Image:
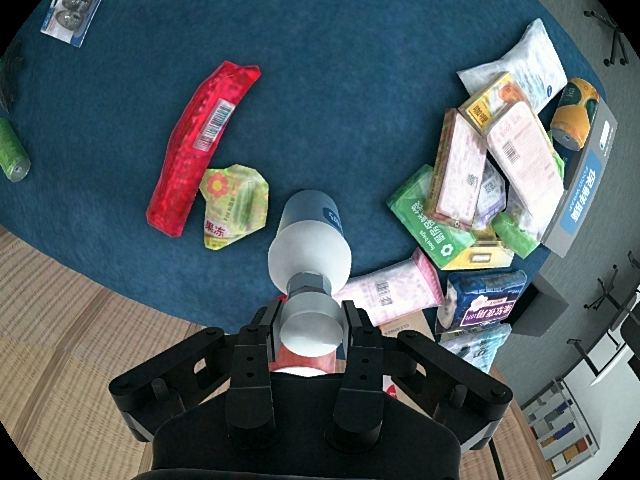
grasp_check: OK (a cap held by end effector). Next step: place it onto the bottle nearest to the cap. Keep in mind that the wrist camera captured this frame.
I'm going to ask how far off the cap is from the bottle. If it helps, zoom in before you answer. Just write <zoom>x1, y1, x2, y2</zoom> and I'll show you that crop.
<zoom>250, 240, 360, 350</zoom>
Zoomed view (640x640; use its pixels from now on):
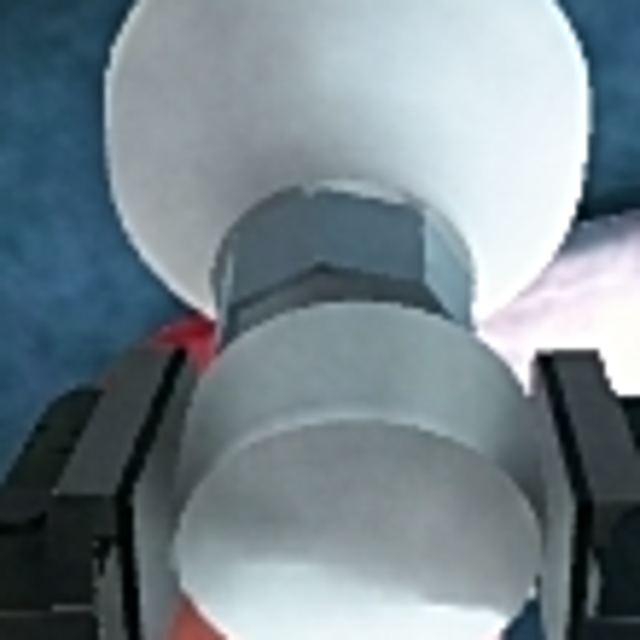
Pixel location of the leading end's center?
[360, 445]
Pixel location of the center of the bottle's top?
[342, 367]
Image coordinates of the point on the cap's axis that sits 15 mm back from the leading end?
[359, 544]
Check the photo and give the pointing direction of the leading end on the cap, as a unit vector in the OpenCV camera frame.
[-0.02, -0.38, 0.93]
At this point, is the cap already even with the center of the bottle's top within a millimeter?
no
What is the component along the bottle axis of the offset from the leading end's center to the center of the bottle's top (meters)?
0.0164 m
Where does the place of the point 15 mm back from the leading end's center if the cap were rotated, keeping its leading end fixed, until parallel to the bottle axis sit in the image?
[360, 556]
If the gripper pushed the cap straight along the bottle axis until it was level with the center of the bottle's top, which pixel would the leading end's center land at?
[360, 340]
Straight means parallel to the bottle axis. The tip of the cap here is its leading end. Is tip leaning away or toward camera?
away
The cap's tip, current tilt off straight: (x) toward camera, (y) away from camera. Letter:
y
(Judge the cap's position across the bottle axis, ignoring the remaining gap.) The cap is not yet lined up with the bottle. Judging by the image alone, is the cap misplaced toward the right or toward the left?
Toward the right
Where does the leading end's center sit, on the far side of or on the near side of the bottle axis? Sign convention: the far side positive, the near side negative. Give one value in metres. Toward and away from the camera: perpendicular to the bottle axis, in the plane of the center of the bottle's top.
-0.0041
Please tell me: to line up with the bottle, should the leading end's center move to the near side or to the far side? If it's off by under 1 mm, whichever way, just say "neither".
far side
